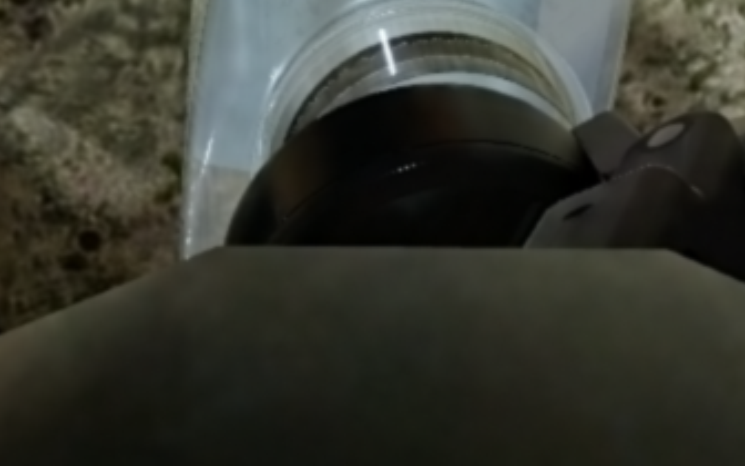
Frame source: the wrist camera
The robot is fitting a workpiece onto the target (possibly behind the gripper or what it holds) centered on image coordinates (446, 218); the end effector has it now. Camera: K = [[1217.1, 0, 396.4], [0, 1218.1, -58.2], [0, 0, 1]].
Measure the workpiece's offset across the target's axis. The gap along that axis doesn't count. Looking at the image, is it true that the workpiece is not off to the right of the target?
Yes
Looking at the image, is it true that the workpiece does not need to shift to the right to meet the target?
No
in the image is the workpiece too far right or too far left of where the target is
too far left
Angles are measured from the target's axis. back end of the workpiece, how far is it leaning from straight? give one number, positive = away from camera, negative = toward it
+4°
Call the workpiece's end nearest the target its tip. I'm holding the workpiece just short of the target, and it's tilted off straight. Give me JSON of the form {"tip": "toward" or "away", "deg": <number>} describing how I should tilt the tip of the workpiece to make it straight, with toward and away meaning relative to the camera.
{"tip": "away", "deg": 4}
